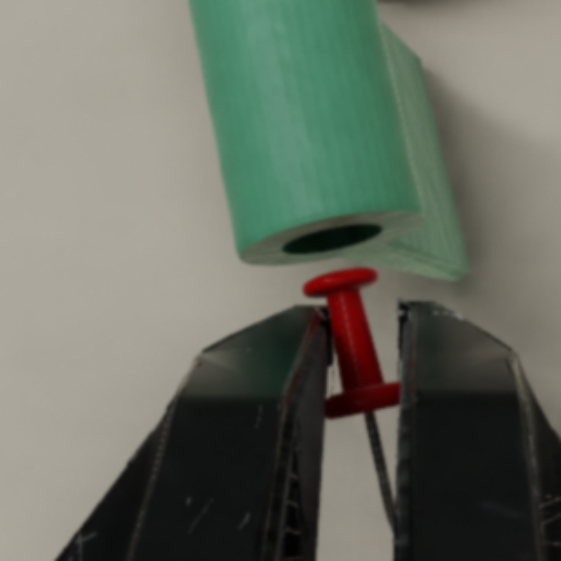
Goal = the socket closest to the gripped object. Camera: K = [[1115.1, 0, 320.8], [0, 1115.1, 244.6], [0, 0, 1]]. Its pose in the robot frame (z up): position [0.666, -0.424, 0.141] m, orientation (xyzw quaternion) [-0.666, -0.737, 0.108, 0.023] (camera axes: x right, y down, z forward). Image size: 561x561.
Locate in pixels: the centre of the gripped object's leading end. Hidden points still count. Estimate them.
x=337, y=271

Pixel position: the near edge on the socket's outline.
x=329, y=228

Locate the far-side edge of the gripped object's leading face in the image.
x=338, y=275

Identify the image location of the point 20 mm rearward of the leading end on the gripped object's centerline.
x=386, y=493

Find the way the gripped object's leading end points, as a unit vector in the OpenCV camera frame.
[-0.21, -0.97, 0.15]

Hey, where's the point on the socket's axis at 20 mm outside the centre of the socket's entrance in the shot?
x=378, y=455

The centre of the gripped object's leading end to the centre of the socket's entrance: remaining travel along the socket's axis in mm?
3.4 mm

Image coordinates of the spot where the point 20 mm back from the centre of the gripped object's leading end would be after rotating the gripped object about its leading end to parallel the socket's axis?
x=385, y=494

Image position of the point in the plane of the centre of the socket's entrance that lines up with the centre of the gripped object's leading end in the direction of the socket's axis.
x=330, y=234

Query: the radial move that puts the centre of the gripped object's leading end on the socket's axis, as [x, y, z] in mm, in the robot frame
[0.0, 0.0, -2.3]

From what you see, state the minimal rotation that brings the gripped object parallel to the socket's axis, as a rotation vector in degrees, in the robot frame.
[1, -4, 0]

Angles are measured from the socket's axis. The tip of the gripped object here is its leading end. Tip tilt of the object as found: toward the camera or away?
As found, the tip is tilted 4° toward the camera.

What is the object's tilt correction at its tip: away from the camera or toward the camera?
The tip needs 4° away from the camera.

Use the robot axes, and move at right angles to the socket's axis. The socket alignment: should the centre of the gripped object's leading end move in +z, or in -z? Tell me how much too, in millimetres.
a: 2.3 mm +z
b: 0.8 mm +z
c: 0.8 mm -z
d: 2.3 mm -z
d
